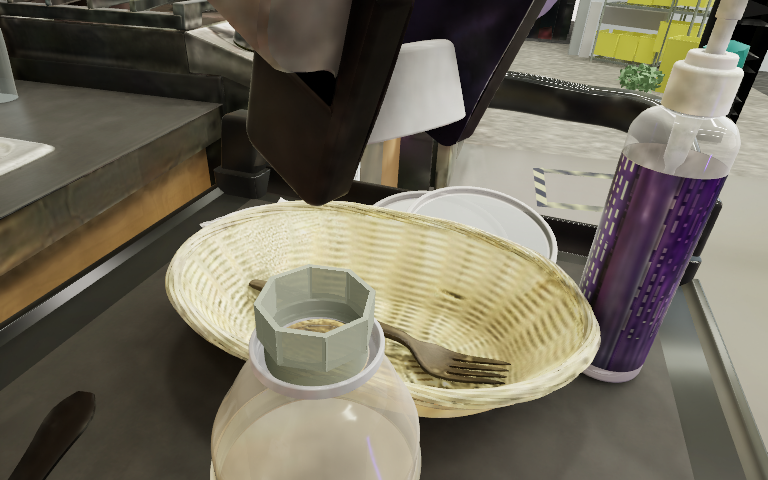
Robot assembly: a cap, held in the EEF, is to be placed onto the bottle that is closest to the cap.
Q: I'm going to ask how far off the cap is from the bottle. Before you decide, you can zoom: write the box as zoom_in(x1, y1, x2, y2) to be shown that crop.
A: zoom_in(190, 20, 600, 430)
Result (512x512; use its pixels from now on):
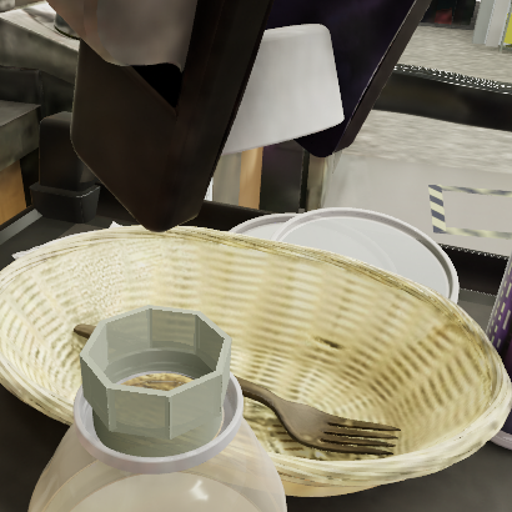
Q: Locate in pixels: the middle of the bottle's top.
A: [157, 345]
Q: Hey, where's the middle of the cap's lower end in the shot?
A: [235, 142]
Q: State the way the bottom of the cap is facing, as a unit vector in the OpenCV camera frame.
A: [0.20, 0.94, 0.29]
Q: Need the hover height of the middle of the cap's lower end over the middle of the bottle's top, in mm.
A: 40 mm
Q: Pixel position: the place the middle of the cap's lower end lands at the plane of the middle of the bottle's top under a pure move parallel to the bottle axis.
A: [226, 347]
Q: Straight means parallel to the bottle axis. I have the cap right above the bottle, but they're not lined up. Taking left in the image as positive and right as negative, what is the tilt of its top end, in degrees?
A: 13.4°
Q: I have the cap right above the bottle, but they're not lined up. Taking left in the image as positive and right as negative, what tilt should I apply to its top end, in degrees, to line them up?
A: -13.4°
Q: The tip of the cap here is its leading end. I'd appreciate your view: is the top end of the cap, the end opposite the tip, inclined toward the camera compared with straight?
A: No
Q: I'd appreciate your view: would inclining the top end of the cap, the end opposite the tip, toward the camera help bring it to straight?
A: Yes
